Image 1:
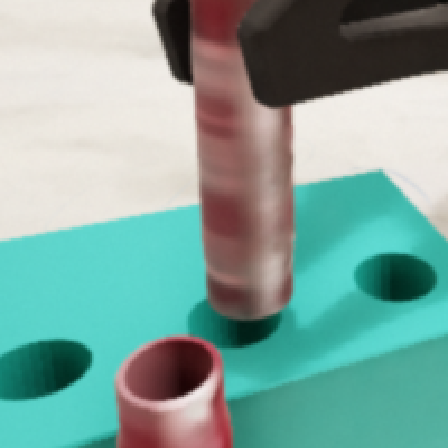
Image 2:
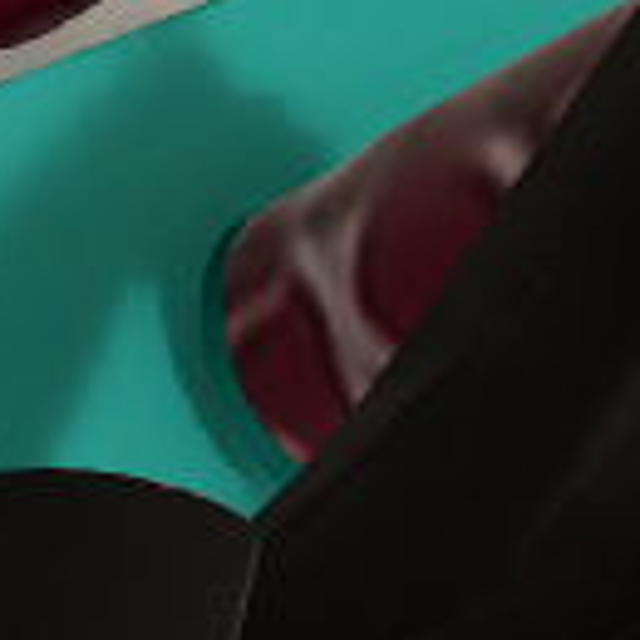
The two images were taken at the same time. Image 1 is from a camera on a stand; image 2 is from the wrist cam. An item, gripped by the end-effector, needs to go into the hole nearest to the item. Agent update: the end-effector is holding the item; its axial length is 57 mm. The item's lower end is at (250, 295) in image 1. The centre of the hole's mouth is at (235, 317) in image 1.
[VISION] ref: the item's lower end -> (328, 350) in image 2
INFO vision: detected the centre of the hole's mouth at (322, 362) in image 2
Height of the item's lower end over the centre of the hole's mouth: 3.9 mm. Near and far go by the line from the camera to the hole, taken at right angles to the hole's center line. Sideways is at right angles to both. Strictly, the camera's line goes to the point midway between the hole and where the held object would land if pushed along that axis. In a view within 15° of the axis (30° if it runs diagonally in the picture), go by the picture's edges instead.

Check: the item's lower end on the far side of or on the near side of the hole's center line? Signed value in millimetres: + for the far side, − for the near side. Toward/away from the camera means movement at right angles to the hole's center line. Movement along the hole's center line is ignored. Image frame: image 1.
0.0
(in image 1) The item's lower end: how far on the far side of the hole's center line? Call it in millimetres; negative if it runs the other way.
0.0
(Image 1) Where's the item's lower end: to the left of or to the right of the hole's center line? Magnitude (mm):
right, 2.6 mm
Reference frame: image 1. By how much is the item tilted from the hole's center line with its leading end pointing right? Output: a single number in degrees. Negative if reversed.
-1
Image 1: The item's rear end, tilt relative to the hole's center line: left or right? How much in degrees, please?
right, 1 degree
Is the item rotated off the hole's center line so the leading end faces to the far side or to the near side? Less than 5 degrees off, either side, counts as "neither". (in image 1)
neither
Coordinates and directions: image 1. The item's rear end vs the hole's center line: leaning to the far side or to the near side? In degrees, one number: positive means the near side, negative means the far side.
1
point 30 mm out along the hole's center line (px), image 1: (225, 158)
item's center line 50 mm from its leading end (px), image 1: (240, 16)
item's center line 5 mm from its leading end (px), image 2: (385, 322)
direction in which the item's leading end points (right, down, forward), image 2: [-0.58, 0.34, 0.74]
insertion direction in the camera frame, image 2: [-0.59, 0.32, 0.74]
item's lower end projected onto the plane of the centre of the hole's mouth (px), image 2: (283, 369)
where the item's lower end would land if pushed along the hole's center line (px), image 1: (251, 315)
